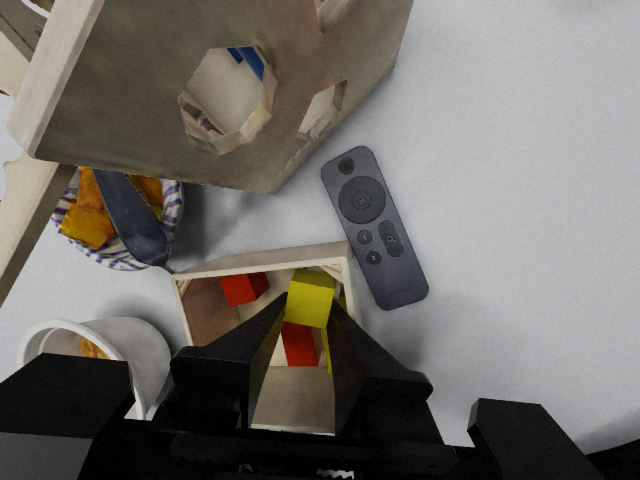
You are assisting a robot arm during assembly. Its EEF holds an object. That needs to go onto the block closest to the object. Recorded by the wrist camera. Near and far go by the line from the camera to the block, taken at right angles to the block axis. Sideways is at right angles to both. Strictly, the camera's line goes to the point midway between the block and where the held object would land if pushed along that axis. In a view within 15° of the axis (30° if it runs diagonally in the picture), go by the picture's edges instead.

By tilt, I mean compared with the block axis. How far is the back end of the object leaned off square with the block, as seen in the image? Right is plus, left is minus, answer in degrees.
9°
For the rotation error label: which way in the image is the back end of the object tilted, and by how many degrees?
Right, 9°
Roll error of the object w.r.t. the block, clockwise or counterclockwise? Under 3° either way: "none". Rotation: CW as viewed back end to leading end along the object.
none
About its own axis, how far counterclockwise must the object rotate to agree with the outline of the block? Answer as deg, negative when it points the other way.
+2
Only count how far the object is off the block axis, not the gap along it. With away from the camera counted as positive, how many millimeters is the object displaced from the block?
4.4 mm
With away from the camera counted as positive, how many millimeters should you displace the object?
-4.4 mm
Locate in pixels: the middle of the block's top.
(321, 285)
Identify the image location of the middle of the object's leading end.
(311, 287)
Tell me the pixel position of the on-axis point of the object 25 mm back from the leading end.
(308, 304)
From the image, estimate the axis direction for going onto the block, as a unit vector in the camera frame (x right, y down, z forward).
[0.18, -0.16, 0.97]
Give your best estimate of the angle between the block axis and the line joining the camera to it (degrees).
25°
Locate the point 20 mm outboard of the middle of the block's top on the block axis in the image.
(316, 296)
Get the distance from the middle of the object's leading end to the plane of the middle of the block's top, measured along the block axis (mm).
3.0 mm
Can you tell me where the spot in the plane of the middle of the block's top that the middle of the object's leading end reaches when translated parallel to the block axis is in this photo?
(311, 286)
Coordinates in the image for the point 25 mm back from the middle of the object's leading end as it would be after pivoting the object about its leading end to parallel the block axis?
(302, 303)
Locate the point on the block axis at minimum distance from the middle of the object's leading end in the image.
(321, 287)
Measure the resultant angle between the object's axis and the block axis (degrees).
9°
